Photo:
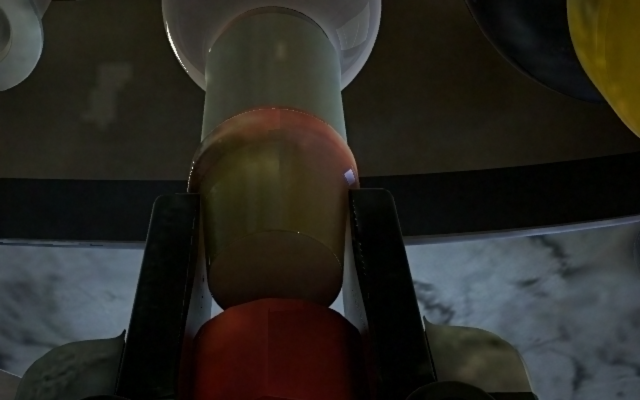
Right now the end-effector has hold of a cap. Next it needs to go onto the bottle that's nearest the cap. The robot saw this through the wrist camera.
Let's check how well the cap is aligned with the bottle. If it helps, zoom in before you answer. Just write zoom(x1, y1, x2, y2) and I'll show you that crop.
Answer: zoom(110, 100, 410, 400)
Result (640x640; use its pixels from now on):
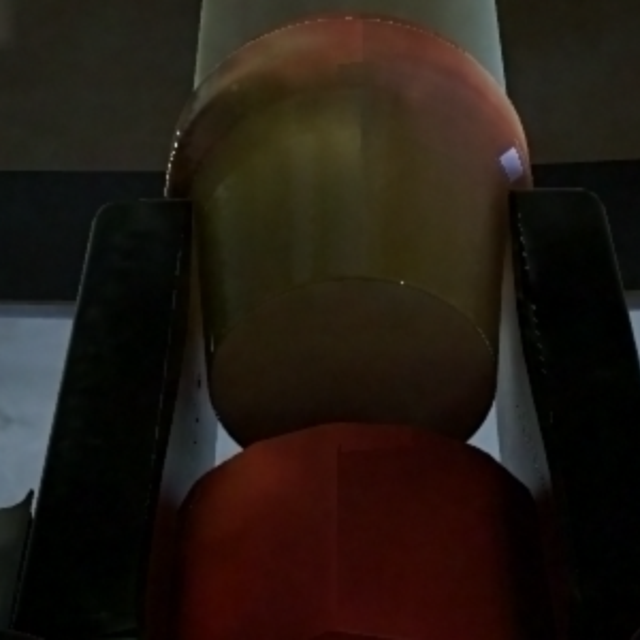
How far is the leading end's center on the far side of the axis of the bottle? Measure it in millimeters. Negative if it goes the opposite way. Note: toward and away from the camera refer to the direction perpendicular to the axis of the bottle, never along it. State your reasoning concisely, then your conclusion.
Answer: Leading end at (358, 555), bottle at (353, 387)
Gap along the axis ≈ 7.2 mm
Pushed straight on, it lands at (357, 469)
Its miss has a component of 82.2 px to the far side
Scale that way ≈ 10.97 px/mm
Offset = 82.2 / 10.97 = 7.5 mm
Answer: +7.5
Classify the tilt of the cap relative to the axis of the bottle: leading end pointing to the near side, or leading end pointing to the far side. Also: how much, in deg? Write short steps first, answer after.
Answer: If it were straight, the cap would be seen about 50° from end-on
It's seen about 51° from end-on
Its rear end leans 51 - 50 = 1° to the far side, so its leading end points to the near side
Answer: Near side, 1 degree
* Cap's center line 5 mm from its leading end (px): (359, 622)
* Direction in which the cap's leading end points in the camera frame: [-0.06, -0.62, 0.78]
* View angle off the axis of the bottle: 44 degrees
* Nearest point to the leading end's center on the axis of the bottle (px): (354, 472)
